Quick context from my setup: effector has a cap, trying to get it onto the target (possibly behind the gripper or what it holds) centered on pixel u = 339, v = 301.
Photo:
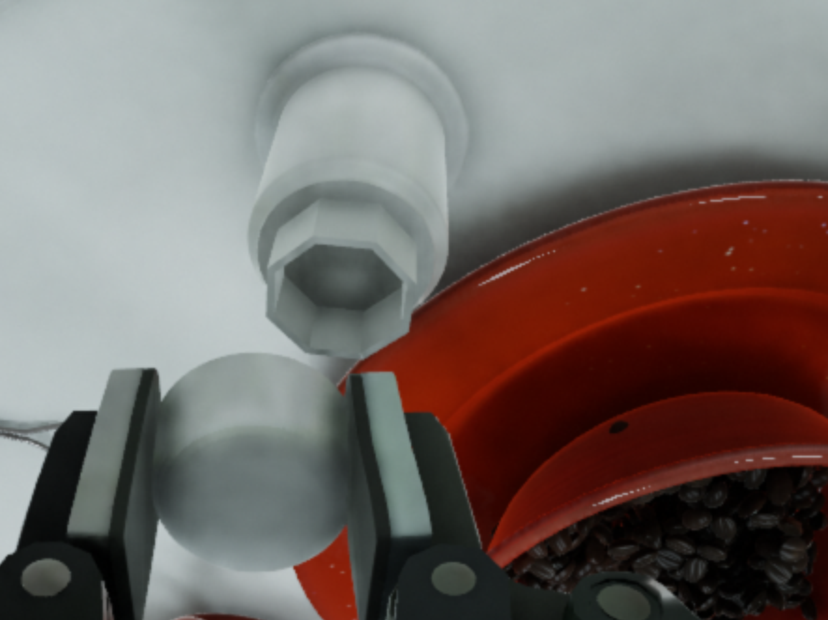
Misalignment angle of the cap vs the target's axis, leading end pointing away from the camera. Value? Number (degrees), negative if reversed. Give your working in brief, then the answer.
If it were straight, the cap would be seen about 48° from end-on
It's seen about 34° from end-on
Its back end leans 48 - 34 = 14° towards the camera, so its leading end points away from the camera
Answer: +14
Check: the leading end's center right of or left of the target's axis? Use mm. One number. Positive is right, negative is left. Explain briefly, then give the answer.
Leading end at (254, 442), target at (339, 301)
Gap along the axis ≈ 21.9 mm
Pushed straight on, it lands at (274, 353)
Its miss has a component of 54.2 px left
Scale that way ≈ 5.81 px/mm
Offset = 54.2 / 5.81 = 9.3 mm
Answer: -9.3
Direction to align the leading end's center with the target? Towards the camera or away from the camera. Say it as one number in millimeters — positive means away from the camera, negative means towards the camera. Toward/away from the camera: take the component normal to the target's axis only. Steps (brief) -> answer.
Leading end at (254, 442), target at (339, 301)
Gap along the axis ≈ 21.9 mm
Pushed straight on, it lands at (274, 353)
Its miss has a component of 63.3 px away from the camera
Scale that way ≈ 4.5 px/mm
Offset = 63.3 / 4.5 = 14.1 mm
Answer: -14.1
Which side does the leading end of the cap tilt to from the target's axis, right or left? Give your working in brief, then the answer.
Leading end at (254, 442)
10 mm back along its center line: (253, 479)
If it were straight, that would be at (243, 490)
The difference has a component of 8.7 px right
At about 6.77 px/mm, that's 8.7 / 6.77 = 1.3 mm
Its back end leans asin(1.3 / 10) = 7° that way, so its leading end points left
Answer: left
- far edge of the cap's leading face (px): (244, 520)
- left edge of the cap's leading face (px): (153, 429)
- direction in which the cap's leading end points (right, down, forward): [-0.03, -0.36, 0.93]
